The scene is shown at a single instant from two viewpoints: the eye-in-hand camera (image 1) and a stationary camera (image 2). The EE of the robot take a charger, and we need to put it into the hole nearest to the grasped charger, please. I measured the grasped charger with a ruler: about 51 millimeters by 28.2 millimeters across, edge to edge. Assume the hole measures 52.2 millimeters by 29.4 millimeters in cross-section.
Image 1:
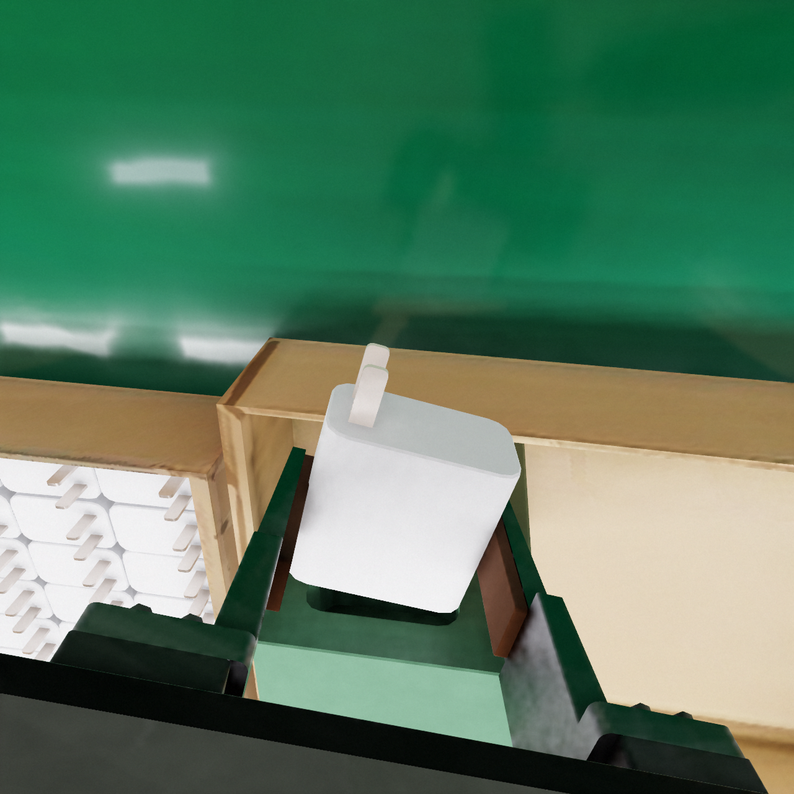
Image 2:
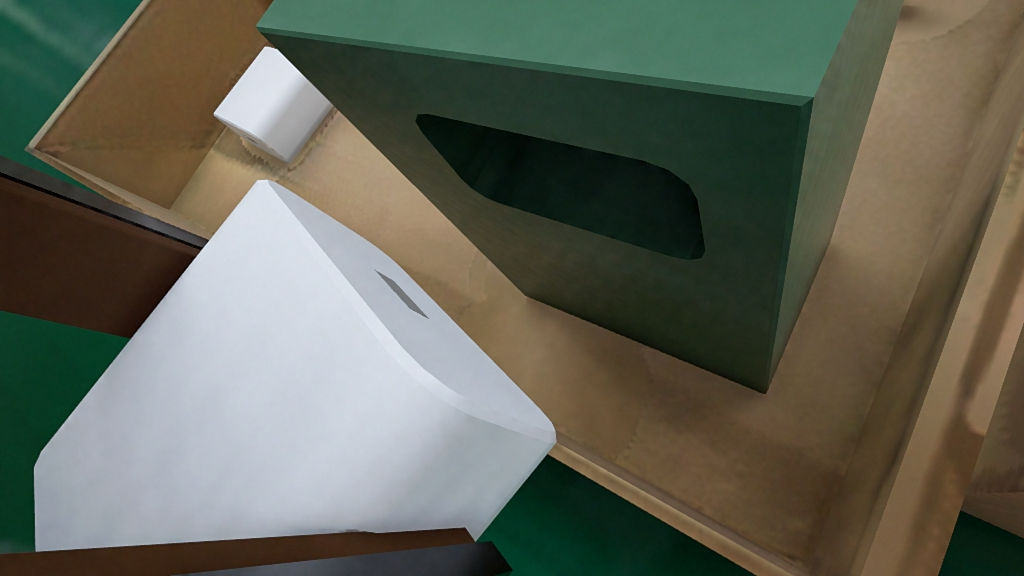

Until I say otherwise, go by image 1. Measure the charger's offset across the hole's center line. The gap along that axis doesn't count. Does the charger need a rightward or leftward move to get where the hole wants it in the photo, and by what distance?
Rightward, 3 mm

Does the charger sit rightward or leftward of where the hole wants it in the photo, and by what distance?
Leftward, 3 mm

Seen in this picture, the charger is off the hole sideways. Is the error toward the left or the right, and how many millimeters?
Toward the left, 3 mm

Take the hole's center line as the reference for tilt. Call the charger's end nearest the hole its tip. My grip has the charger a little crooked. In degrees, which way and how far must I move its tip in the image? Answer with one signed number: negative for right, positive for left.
-15°

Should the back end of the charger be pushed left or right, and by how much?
Left, 15°

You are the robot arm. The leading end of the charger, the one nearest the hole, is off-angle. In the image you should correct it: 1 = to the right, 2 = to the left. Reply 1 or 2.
1

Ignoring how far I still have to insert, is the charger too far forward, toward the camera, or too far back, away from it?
It's too far forward.

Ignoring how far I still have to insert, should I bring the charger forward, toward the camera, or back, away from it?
I should bring it back.

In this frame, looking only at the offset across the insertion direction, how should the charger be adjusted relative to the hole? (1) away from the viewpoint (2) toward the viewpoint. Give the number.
1

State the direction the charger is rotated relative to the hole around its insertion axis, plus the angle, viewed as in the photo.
counterclockwise, 7°

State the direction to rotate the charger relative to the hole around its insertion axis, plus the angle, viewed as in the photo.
clockwise, 7°

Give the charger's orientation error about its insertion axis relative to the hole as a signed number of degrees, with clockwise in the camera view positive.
-7°
